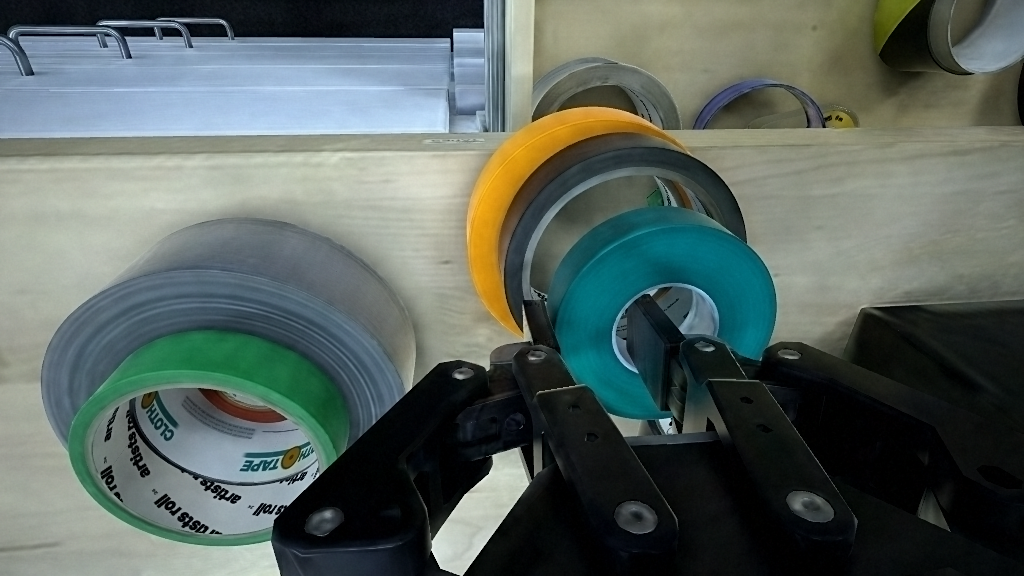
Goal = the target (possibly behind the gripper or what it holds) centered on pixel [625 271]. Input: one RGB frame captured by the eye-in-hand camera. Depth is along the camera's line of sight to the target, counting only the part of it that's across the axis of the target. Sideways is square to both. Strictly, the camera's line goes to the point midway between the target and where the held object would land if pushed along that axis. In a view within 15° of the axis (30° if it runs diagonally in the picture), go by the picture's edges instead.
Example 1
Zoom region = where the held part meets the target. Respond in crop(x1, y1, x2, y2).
crop(440, 80, 800, 440)
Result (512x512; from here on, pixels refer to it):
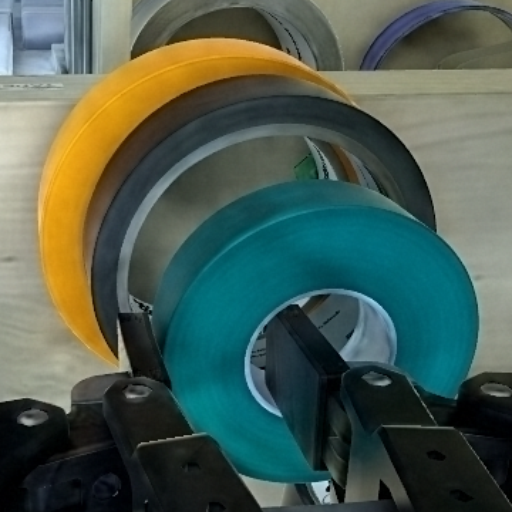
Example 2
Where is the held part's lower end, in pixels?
(294, 318)
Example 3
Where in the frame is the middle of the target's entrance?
(264, 272)
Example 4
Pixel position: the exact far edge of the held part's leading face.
(356, 414)
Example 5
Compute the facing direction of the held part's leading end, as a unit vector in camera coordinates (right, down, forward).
[-0.06, -0.43, 0.90]
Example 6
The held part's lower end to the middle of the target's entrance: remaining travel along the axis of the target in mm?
17.3 mm
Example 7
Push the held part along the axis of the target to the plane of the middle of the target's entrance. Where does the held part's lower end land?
(273, 285)
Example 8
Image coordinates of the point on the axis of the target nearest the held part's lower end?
(284, 304)
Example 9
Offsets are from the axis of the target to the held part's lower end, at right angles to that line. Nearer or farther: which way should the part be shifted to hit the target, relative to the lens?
Nearer
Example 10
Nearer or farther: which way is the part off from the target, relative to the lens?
Farther
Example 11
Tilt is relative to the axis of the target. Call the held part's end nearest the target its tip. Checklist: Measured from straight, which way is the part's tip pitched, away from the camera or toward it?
The tip is pitched 4° away from the camera.
